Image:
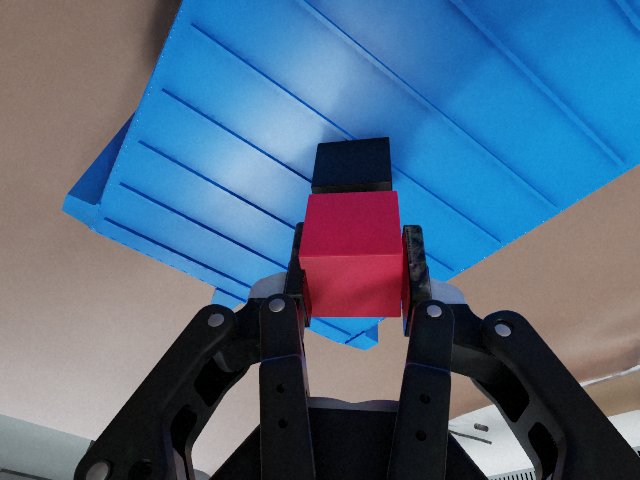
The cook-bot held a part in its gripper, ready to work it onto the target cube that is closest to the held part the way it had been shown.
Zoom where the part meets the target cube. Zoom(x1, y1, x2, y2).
zoom(270, 110, 500, 340)
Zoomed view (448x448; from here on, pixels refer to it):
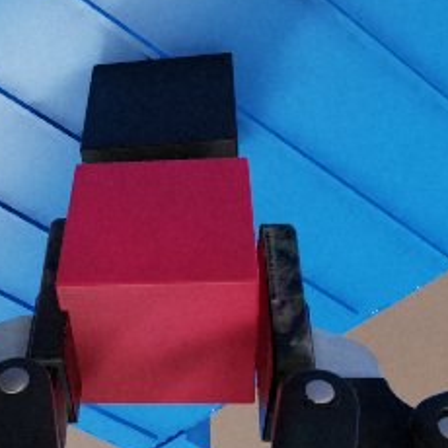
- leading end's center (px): (165, 224)
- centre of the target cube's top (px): (164, 203)
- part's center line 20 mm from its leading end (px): (163, 290)
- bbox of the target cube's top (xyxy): [78, 137, 243, 259]
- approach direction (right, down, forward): [0.08, -0.71, 0.70]
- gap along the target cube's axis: 14 mm
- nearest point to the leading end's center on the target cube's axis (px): (163, 243)
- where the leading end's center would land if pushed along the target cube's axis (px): (166, 184)

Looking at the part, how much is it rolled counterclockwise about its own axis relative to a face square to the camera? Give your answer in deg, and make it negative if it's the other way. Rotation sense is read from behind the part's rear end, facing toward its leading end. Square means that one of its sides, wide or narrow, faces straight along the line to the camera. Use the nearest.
5

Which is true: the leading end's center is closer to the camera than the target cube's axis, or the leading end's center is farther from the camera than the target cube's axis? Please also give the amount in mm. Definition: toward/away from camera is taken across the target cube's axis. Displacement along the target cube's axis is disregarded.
6 mm closer

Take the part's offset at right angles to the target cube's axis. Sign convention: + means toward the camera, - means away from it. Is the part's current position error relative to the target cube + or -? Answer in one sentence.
The error is +.

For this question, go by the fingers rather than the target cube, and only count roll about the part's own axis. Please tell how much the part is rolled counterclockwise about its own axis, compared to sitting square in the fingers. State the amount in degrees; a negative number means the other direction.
1
